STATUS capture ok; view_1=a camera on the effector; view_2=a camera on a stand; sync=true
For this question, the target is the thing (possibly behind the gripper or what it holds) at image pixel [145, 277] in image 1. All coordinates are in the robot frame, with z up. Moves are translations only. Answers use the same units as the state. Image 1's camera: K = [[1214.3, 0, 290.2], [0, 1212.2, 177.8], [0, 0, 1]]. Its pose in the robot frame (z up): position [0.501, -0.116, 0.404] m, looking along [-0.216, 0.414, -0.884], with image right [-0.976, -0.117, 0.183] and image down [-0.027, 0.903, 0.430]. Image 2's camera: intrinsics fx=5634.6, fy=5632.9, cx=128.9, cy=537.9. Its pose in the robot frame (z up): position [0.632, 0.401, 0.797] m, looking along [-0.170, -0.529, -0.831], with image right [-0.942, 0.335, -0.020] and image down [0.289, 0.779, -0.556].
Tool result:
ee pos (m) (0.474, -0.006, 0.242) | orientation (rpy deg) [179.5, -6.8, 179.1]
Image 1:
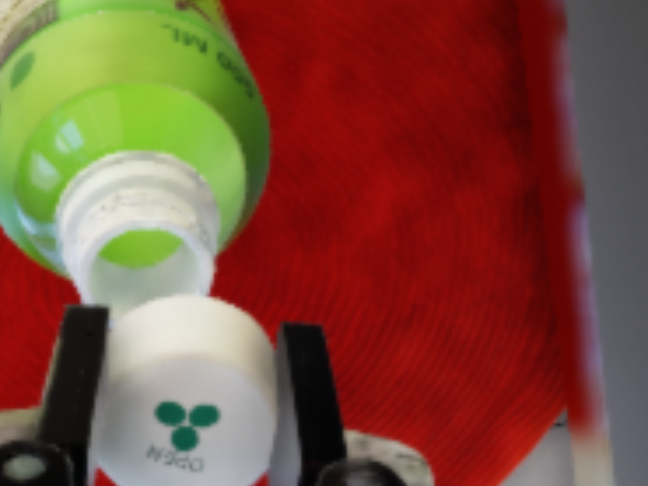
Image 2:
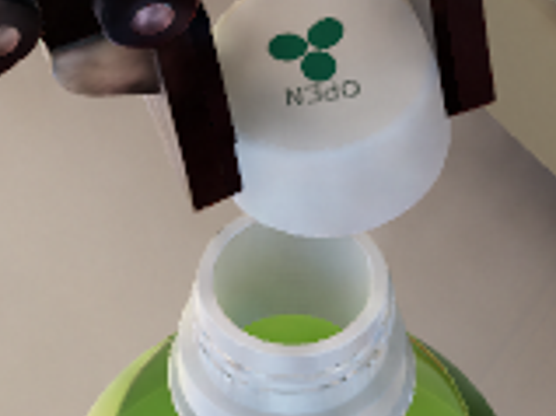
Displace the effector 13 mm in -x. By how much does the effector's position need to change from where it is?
(-0.013, 0.000, 0.000)
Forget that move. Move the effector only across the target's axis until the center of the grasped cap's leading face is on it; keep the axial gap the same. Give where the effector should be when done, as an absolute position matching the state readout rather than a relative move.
(0.479, -0.007, 0.242)
